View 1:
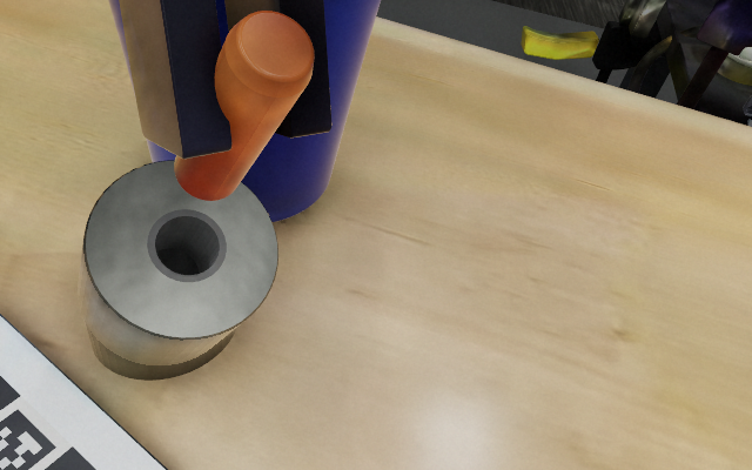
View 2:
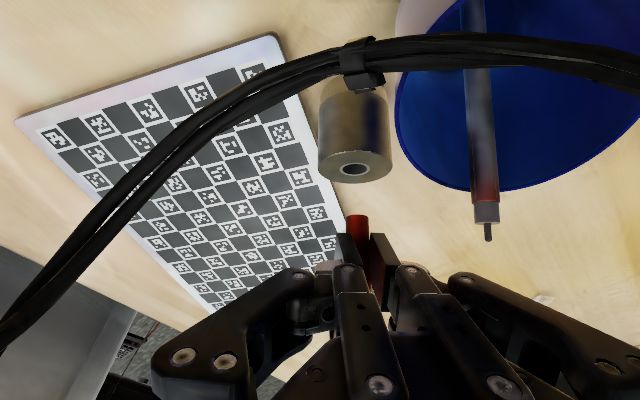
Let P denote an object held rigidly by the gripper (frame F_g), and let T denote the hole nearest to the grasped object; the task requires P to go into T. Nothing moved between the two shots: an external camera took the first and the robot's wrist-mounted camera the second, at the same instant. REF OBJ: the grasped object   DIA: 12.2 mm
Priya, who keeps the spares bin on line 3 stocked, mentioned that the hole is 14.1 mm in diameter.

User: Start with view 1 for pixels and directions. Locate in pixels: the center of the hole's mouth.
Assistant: [187, 245]
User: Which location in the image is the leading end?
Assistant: [207, 171]
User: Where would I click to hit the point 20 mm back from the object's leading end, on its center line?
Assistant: [233, 122]
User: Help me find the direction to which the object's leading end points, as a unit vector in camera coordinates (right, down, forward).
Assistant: [-0.44, 0.31, 0.84]
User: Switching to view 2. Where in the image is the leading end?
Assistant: [356, 217]
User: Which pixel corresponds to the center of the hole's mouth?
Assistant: [354, 169]
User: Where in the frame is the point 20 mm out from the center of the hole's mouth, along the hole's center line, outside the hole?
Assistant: [355, 202]
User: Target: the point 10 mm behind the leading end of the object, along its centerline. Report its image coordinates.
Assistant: [357, 235]
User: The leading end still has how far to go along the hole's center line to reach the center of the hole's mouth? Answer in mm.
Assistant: 30.3 mm
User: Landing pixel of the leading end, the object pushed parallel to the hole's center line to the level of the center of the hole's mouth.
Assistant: [355, 165]
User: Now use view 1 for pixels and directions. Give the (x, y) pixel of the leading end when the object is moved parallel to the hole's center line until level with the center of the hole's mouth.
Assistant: [179, 226]
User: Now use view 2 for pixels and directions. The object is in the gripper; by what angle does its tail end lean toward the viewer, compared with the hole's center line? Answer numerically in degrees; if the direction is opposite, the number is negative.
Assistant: -1
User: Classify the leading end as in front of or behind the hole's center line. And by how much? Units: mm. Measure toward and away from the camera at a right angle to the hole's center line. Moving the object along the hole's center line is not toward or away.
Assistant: 4.8 mm in front
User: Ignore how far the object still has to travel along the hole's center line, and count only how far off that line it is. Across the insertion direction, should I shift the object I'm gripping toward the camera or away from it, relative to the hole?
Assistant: I should shift it away from the camera.
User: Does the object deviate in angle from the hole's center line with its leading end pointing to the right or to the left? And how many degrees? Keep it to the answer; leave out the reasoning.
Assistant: 0°
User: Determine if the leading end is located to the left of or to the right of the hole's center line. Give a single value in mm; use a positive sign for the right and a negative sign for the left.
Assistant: 0.5
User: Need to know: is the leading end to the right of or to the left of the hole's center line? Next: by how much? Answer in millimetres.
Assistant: 0.5 mm right
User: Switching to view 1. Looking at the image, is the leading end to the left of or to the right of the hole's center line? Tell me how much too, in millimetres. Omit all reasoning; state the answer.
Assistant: 3.6 mm left
